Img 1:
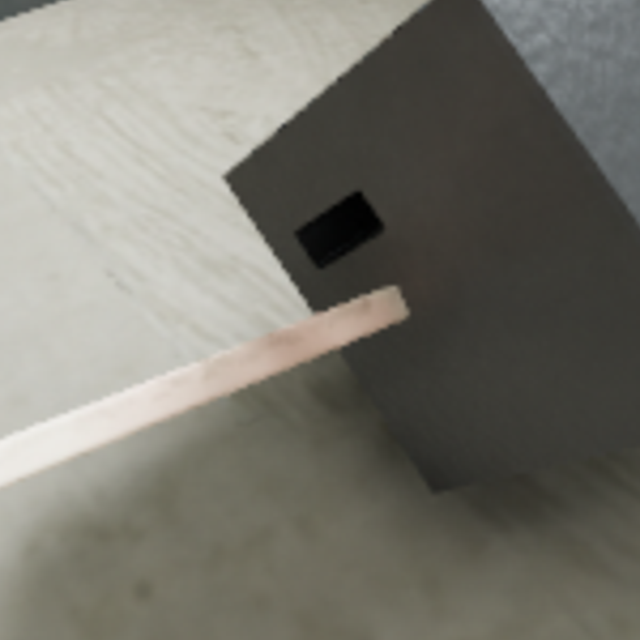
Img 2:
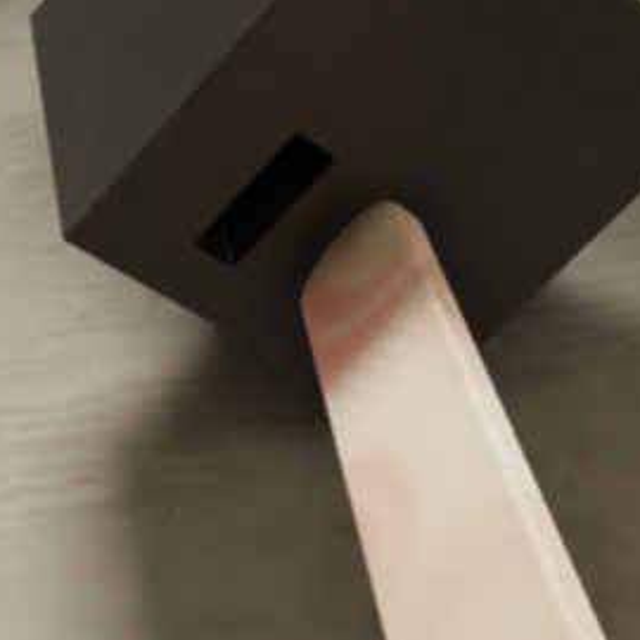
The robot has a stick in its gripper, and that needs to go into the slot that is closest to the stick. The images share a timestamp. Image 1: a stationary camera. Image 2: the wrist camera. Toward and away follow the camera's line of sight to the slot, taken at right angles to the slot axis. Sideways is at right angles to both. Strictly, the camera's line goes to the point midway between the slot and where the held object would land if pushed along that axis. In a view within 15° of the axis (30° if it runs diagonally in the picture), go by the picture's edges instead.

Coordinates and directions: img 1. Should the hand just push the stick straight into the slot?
Not yet. Tilt the stick's rear end 12 degrees down in the image and 7 degrees away from the camera, pivoting on its leading end. Shift the stick 9.9 mm up in the image and 1.4 mm away from the camera. Then guide it straight in.

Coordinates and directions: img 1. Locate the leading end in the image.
(386, 307)

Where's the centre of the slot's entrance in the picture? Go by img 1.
(338, 231)

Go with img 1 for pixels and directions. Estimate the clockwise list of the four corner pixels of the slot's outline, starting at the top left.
(293, 232), (359, 188), (387, 230), (318, 270)

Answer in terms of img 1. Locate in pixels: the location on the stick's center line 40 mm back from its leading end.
(73, 436)

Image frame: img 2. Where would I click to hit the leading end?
(352, 242)

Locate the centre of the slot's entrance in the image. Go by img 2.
(264, 201)

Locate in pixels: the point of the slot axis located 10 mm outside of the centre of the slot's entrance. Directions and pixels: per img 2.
(282, 261)

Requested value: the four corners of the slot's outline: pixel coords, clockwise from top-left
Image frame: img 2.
(296, 131), (336, 158), (233, 268), (192, 244)

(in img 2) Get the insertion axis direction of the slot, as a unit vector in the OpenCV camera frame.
[-0.21, -0.62, 0.76]

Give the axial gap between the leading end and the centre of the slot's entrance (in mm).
1.7 mm

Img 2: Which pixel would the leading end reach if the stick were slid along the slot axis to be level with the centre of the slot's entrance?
(349, 232)

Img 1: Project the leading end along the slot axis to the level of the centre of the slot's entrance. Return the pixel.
(397, 299)

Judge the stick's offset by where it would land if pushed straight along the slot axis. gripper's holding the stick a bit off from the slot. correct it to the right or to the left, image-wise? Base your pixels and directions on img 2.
to the left

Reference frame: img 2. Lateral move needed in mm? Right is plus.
-7.1 mm

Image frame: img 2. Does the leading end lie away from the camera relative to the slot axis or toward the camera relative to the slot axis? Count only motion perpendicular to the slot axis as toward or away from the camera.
Away

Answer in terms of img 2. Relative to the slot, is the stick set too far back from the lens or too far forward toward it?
Too far back from the lens, 7.0 mm.
